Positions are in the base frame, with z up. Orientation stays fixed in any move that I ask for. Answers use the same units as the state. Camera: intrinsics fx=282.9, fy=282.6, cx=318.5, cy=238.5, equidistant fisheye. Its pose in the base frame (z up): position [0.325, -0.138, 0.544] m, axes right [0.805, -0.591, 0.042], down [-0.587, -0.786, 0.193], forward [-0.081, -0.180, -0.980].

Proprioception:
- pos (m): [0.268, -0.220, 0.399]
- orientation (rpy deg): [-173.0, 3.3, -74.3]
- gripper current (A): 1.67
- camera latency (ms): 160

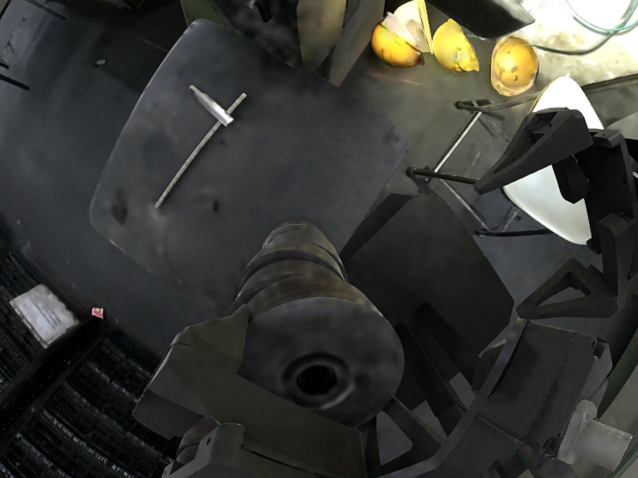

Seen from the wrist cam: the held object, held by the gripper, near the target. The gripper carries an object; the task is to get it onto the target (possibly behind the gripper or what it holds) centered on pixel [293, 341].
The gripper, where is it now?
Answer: [0.268, -0.220, 0.399]
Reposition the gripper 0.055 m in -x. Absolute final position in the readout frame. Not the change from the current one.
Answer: [0.213, -0.220, 0.399]
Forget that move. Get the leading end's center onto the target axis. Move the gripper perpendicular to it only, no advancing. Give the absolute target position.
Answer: [0.257, -0.217, 0.399]
